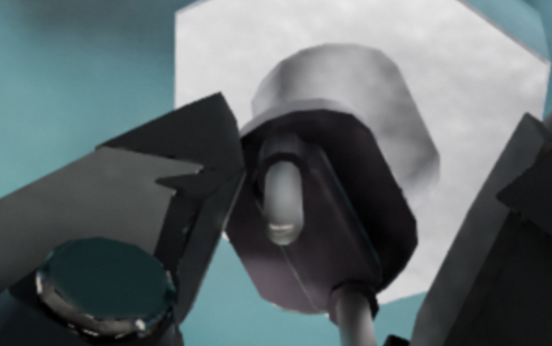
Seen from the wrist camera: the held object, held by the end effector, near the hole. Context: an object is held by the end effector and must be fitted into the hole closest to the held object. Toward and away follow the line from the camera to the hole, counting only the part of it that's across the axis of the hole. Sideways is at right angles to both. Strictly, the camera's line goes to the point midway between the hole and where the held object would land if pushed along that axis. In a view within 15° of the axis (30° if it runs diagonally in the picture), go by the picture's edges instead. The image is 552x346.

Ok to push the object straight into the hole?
Not yet. Tilt the object's rear end 13° left and 12° away from the camera, pivoting on its leading end. Then guide it straight in.
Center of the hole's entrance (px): (343, 138)
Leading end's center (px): (314, 195)
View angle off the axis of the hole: 27°
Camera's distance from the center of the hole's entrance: 12.1 cm
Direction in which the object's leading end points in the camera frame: [-0.06, -0.15, 0.99]
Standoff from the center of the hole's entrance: 20.0 mm
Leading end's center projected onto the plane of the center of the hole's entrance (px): (343, 137)
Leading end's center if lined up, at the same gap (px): (314, 196)
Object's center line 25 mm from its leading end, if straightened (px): (257, 308)
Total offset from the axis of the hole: 0.2 mm
